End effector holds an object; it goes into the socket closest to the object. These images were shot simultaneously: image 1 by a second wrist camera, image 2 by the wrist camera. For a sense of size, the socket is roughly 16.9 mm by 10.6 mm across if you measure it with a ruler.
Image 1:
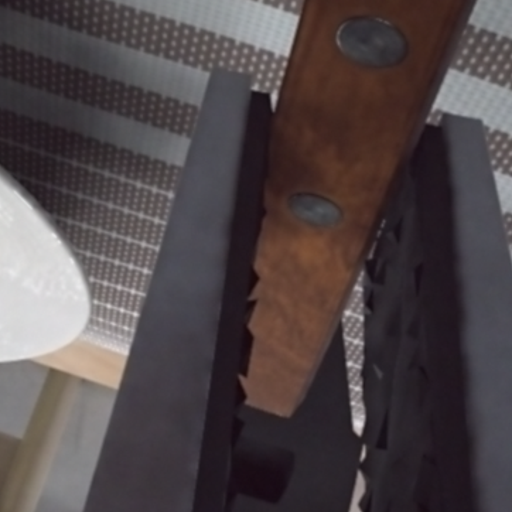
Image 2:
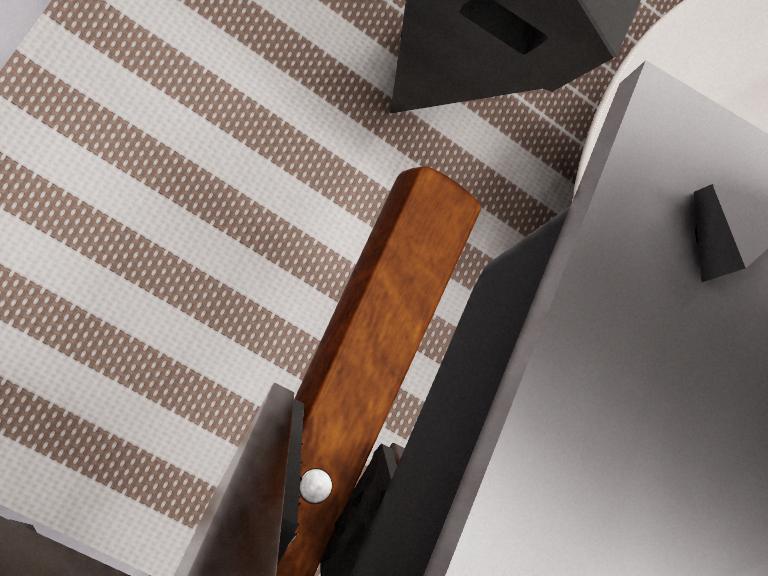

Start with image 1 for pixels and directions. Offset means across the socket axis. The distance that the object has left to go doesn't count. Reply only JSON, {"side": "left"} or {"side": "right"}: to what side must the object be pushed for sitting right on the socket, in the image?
{"side": "right"}
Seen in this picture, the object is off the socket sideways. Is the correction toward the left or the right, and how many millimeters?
Toward the right, 3 mm
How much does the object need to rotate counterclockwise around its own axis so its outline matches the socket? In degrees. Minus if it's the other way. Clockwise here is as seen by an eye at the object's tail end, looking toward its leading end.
+3.3
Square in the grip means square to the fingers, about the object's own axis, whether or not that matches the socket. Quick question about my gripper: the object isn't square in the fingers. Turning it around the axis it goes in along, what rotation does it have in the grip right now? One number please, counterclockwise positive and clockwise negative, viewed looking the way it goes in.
-10.5°
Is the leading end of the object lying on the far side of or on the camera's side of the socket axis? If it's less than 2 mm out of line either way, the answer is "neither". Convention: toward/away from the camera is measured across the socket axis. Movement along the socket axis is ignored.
neither
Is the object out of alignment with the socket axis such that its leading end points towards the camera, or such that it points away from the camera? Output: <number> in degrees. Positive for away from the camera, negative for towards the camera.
+3.4
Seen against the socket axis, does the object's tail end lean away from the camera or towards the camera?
towards
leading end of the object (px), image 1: (257,379)
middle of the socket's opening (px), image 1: (246,466)
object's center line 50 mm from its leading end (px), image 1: (313,222)
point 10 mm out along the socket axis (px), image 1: (253,446)
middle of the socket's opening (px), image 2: (502,24)
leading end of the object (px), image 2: (441,183)
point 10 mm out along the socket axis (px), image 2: (482,66)
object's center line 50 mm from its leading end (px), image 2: (331,423)
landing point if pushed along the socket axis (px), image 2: (511,33)
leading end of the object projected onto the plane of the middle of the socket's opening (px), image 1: (233,457)
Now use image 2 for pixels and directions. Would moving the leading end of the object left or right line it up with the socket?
left
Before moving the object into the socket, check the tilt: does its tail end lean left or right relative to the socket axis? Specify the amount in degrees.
right, 0.2°
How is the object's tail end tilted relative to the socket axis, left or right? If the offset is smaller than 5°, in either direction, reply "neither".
neither
